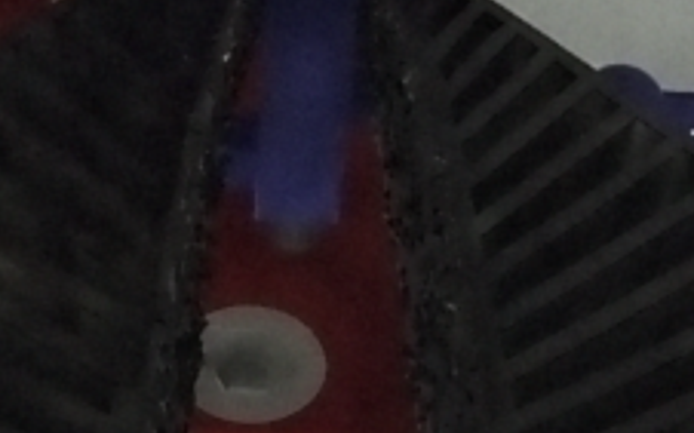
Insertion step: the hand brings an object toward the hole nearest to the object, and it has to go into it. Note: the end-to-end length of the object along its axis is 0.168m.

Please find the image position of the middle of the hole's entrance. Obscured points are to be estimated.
(249, 363)
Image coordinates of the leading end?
(293, 237)
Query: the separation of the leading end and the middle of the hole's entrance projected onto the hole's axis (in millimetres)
9 mm
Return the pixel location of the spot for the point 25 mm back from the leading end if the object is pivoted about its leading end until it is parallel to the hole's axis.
(314, 27)
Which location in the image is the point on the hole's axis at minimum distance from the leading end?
(256, 290)
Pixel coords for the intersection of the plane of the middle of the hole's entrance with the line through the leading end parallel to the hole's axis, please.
(286, 308)
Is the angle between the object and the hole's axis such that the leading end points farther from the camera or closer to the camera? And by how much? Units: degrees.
farther, 14 degrees
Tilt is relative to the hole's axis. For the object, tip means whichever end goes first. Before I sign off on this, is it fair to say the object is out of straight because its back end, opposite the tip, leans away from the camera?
No
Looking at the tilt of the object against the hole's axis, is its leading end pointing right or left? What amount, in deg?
right, 1 degree
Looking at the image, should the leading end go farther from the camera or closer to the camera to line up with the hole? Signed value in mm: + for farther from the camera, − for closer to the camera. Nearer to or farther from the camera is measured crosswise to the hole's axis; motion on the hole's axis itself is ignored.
-8
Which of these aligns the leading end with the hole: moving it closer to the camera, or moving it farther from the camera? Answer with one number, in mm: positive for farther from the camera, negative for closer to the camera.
-8
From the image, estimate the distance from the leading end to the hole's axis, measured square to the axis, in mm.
8 mm
